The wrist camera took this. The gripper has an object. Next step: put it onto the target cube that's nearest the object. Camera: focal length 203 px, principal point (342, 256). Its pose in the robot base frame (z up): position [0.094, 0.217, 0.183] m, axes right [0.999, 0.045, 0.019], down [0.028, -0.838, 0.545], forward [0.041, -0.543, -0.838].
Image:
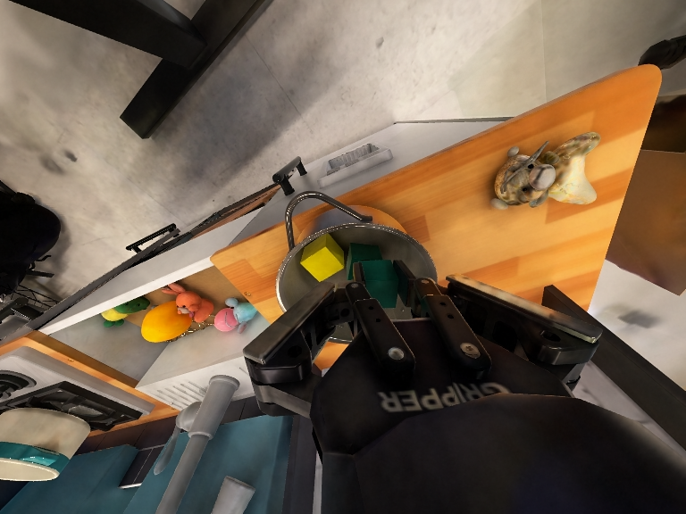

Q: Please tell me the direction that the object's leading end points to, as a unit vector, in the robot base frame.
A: [-0.02, -0.04, -1.00]
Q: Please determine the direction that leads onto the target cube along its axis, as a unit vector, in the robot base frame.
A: [0.00, 0.00, -1.00]
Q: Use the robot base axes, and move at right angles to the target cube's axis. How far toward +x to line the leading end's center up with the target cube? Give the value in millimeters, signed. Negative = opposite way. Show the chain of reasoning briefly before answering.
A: Move to the right ≈ -7.3 mm, along [0.96, 0.27, 0.00]
Move further from the camera ≈ 0.6 mm, along [0.27, -0.96, 0.00]
x: -7.3 × 0.96 + 0.6 × 0.27 = -6.8 mm
=> -6.8
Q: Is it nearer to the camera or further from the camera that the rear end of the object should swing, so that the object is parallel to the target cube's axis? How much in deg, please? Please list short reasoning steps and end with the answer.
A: If it were straight, the object would be seen about 39° from end-on
It's seen about 37° from end-on
Its rear end leans 39 - 37 = 2° nearer to the camera, so its leading end points further from the camera
=> 2 degrees further
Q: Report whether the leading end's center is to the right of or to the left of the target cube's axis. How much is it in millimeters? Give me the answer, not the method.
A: 7.3 mm right
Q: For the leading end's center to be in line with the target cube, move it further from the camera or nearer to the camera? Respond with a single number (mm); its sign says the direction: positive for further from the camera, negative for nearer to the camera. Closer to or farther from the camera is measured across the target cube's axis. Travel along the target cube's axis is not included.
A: +0.6
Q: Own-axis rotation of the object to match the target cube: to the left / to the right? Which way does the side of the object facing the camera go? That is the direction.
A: right
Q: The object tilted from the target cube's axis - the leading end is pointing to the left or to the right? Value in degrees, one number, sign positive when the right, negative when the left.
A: -2
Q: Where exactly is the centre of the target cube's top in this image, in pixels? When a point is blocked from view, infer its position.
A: (364, 272)
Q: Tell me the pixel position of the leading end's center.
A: (373, 273)
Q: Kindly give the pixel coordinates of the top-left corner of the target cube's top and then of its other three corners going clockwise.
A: (351, 258), (384, 261), (376, 286), (346, 283)
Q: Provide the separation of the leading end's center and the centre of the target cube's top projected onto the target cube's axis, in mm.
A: 4.4
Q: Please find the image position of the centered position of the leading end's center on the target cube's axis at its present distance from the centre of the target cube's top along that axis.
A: (365, 275)
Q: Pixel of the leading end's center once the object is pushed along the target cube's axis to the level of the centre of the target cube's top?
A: (372, 270)
